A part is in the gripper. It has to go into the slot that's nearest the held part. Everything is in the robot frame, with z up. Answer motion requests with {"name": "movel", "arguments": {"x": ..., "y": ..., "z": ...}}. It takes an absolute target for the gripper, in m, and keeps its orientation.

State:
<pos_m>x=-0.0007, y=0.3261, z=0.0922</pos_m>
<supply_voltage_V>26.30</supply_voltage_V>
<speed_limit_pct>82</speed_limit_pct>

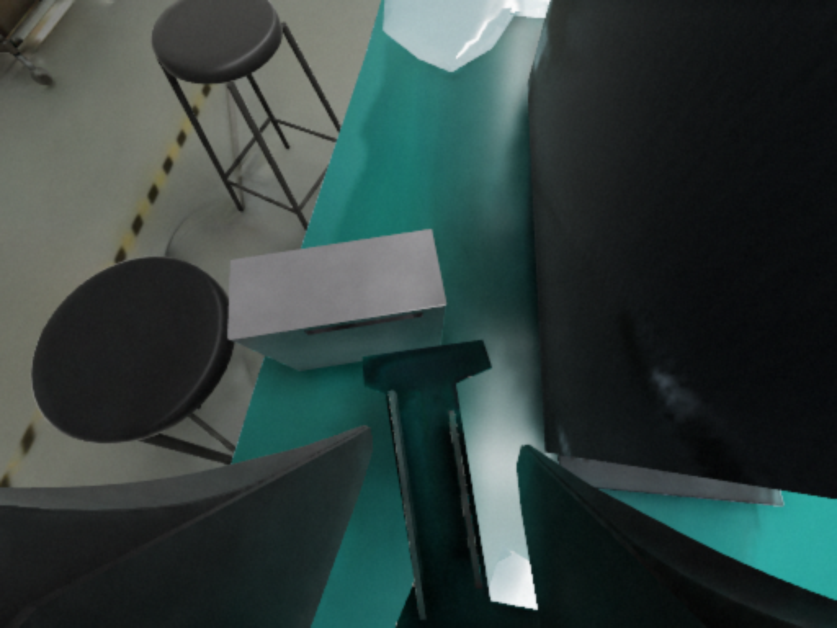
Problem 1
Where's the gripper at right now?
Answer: x=-0.0007, y=0.3261, z=0.0922
